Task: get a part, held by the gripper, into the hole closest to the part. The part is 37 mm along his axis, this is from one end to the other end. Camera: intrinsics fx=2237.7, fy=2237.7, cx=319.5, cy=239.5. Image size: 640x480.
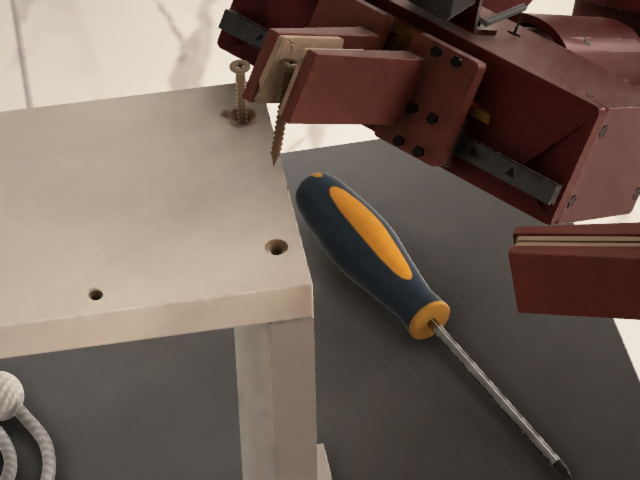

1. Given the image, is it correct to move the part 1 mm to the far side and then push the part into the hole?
No. Tilt the part's back end 10.5 deg left and 12.1 deg to the near side, pivoting on its lower end. Then make that move, and guide it straight in.
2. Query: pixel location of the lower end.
(273, 166)
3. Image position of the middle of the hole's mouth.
(276, 247)
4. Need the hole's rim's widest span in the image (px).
20
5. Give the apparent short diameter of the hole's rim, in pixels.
13
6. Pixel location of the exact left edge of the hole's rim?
(266, 247)
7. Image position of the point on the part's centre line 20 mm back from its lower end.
(282, 110)
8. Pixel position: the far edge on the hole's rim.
(276, 240)
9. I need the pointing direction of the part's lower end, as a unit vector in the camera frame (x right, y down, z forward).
[-0.16, 0.86, 0.49]
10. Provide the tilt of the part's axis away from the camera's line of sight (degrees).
62.3
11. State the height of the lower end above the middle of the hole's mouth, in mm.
35
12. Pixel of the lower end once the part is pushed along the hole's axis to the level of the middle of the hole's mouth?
(276, 248)
